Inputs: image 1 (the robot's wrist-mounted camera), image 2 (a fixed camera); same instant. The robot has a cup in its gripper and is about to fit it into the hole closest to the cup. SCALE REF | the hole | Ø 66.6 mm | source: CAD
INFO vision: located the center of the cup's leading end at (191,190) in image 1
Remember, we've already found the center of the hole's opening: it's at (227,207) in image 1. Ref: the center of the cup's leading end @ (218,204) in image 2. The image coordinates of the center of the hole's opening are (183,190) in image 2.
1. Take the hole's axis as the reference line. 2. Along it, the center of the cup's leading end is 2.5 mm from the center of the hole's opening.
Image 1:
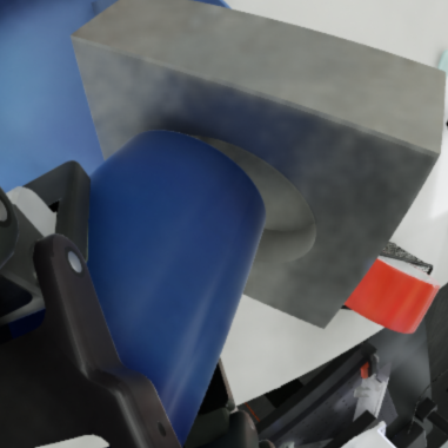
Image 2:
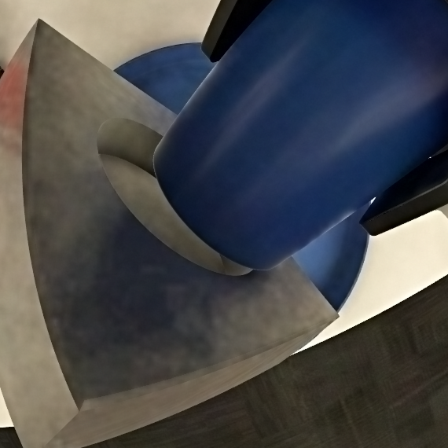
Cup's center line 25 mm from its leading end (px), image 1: (155,244)
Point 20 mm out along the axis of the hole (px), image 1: (199,250)
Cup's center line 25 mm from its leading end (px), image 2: (269,153)
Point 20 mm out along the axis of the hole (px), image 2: (225,145)
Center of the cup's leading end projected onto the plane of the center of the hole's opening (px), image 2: (213,209)
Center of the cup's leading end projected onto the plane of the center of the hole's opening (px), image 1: (195,185)

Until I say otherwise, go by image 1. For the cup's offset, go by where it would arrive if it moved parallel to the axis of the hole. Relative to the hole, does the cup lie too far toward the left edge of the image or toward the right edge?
It lies too far toward the left edge.

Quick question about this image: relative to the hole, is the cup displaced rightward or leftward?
It's displaced leftward.

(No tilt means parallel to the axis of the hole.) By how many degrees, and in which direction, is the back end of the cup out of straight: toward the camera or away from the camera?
2°, toward the camera

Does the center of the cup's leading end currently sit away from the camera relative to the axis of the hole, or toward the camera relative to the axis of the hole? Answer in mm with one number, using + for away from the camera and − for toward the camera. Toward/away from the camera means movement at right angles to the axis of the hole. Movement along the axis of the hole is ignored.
-0.3

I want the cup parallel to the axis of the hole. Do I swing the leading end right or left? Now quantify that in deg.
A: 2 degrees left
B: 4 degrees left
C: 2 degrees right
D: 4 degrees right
C

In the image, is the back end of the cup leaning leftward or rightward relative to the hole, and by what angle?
Rightward, 2°

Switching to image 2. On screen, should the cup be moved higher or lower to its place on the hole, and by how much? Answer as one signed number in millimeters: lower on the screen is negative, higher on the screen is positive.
+11.7 mm

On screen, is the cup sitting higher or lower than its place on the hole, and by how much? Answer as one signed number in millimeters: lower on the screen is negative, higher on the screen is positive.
-11.7 mm

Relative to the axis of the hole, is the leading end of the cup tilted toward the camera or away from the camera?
Away

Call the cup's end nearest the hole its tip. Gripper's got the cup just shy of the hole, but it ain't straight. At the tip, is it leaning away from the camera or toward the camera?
Away
